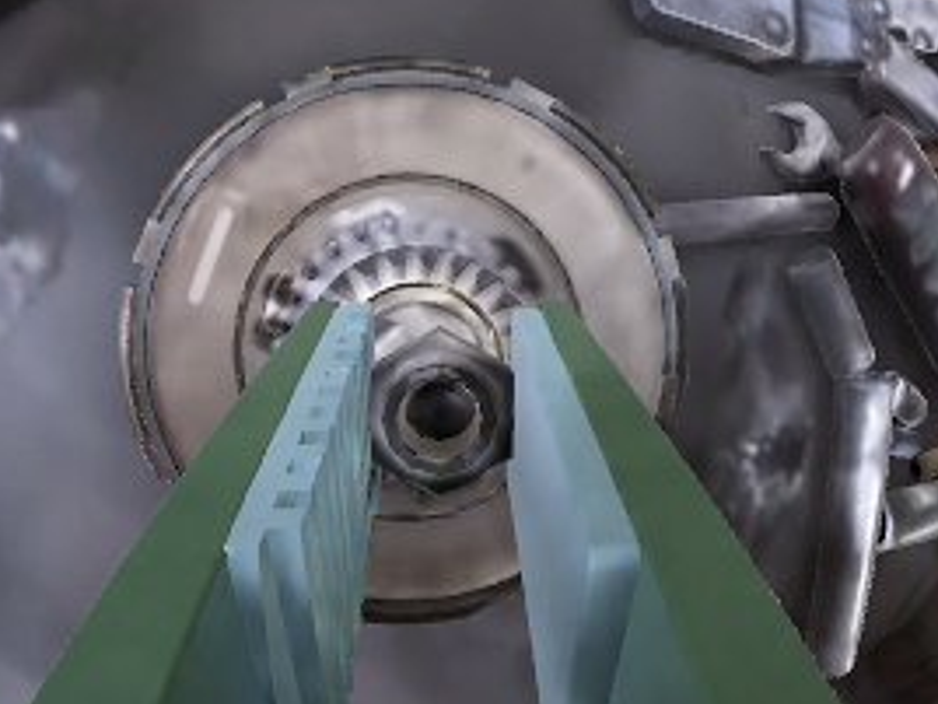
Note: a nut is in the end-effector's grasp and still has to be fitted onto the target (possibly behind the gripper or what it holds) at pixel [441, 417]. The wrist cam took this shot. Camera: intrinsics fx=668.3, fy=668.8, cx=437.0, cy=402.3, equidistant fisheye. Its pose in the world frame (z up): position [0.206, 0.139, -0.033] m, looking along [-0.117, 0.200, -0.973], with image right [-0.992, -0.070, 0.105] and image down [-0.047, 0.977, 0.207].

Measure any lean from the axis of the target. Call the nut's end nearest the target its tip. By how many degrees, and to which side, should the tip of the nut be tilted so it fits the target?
7° to the left

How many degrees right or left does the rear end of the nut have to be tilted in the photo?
7° right.

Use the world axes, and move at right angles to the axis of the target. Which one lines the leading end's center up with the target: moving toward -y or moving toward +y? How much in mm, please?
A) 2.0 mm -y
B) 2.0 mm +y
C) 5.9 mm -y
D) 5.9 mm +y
B

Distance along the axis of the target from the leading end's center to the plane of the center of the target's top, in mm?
Hard to tell from nearly end-on: probably 0 to 11 mm. A look from the side would settle it.

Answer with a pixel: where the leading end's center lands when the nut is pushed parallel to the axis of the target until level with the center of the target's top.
[438, 401]

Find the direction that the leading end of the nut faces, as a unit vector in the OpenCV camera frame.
[0.01, -0.21, 0.98]

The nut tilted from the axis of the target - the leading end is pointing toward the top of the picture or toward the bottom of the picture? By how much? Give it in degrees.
0 deg

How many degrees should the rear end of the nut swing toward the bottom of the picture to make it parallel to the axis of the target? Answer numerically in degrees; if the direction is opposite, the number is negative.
0

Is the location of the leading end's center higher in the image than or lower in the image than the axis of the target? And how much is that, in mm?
higher, 2.0 mm

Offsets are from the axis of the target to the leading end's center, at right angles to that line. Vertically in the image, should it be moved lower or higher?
Lower

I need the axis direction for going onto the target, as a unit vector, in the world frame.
[0.00, 0.00, -1.00]

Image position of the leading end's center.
[439, 404]

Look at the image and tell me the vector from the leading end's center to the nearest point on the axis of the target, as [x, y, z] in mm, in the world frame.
[-0.6, 2.0, 0.0]

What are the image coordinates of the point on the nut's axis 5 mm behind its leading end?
[439, 413]

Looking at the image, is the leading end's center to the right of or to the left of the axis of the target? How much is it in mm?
left, 0.4 mm
